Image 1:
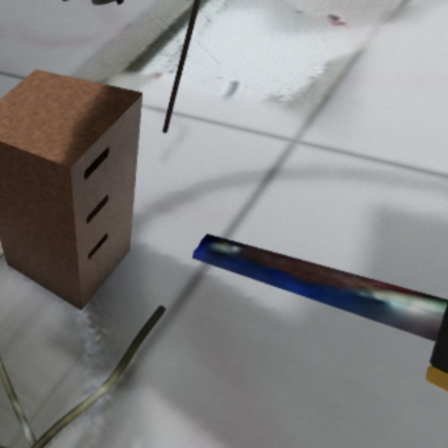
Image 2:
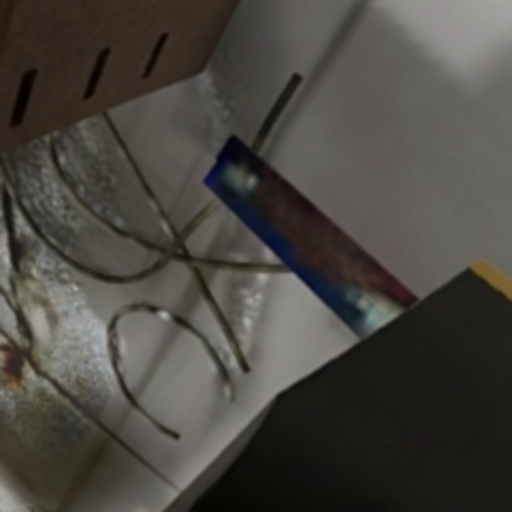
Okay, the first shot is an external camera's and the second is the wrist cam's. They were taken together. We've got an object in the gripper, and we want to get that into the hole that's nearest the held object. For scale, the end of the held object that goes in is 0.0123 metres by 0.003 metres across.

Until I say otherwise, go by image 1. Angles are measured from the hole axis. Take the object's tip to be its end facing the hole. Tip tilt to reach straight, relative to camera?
7.2° toward the camera.
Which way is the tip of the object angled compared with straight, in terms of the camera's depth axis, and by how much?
Away from the camera, 7.2°
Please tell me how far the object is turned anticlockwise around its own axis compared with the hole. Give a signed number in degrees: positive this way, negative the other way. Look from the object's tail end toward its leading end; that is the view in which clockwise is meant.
-14.6
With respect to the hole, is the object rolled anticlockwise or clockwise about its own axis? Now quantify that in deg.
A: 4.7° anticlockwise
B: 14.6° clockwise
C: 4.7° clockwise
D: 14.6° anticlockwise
B
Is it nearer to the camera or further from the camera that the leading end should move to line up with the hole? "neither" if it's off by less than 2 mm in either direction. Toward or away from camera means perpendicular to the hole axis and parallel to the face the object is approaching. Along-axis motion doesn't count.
neither
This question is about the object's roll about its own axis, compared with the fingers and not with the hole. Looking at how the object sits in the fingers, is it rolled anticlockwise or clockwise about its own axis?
clockwise
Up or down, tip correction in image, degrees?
Up 6.3°
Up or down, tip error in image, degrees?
Down 6.3°
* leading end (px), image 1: (198, 245)
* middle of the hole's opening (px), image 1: (97, 209)
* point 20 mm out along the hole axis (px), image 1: (154, 233)
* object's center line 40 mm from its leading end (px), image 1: (388, 303)
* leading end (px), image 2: (218, 157)
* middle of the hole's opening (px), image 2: (96, 74)
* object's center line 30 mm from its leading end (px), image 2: (334, 267)
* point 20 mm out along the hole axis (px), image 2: (167, 129)
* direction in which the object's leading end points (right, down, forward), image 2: [-0.70, -0.67, 0.26]
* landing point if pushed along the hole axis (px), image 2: (99, 65)
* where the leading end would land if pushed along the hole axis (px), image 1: (101, 204)
